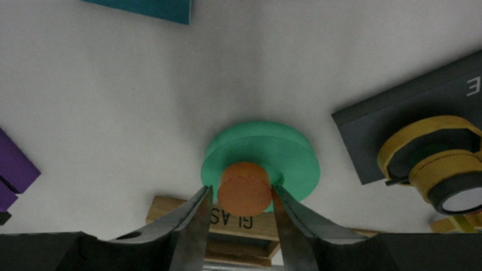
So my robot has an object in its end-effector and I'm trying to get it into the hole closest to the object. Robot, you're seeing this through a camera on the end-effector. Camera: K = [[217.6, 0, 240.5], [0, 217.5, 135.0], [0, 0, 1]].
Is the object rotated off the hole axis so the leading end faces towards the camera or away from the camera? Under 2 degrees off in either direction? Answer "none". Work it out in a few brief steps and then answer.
Leading end at (244, 182)
10 mm back along its center line: (244, 192)
If it were straight, that would be at (244, 194)
The difference has a component of 1.7 px towards the camera
At about 0.88 px/mm, that's 1.7 / 0.88 = 1.9 mm
Its back end leans asin(1.9 / 10) = 11° that way, so its leading end points away from the camera
Answer: away
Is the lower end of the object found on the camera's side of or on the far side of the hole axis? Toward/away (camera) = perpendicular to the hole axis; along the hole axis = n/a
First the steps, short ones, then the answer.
Leading end at (244, 182), hole at (259, 181)
Gap along the axis ≈ 8.3 mm
Pushed straight in, it lands at (244, 173)
Its miss has a component of 7.9 px towards the camera
Scale that way ≈ 0.85 px/mm
Offset = 7.9 / 0.85 = 9.3 mm
Answer: camera's side
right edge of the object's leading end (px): (270, 181)
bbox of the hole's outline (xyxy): [235, 164, 284, 195]
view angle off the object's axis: 41 degrees
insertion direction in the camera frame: [0.02, -0.64, 0.77]
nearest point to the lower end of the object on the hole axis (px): (260, 190)
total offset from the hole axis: 14.4 mm
